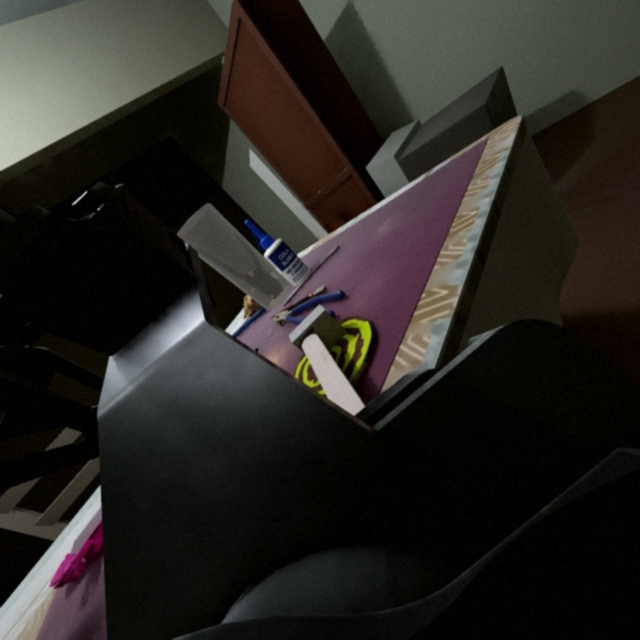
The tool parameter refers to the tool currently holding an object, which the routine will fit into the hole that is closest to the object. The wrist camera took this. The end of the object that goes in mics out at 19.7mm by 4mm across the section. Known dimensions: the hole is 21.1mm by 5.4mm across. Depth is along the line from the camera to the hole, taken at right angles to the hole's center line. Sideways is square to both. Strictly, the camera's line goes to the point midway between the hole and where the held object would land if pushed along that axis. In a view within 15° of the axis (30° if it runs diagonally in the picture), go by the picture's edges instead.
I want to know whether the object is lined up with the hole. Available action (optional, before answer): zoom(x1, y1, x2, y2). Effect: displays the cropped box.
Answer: zoom(260, 280, 360, 380)
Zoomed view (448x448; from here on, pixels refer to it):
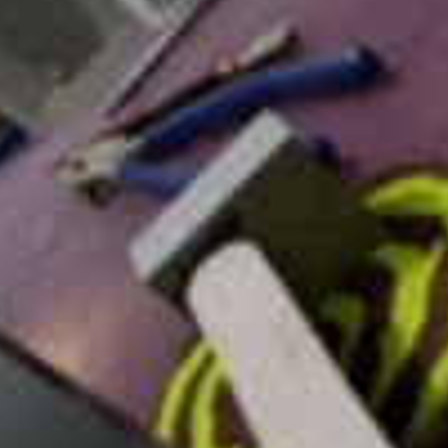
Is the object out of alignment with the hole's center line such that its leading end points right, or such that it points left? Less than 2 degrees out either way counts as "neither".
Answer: neither
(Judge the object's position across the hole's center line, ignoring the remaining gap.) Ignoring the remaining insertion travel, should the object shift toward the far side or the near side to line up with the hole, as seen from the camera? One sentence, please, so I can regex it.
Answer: It should shift toward the near side.
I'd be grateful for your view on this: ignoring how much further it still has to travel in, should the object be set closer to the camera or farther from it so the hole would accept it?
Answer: closer
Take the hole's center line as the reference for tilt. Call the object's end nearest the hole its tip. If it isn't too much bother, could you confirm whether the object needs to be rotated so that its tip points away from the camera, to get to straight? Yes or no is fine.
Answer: Yes
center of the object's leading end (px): [215, 261]
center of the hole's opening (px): [210, 249]
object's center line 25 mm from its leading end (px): [248, 317]
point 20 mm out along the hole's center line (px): [229, 283]
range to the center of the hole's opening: 24.8 cm
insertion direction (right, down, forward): [-0.26, -0.31, 0.91]
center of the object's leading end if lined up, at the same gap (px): [212, 253]
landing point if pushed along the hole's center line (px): [213, 257]
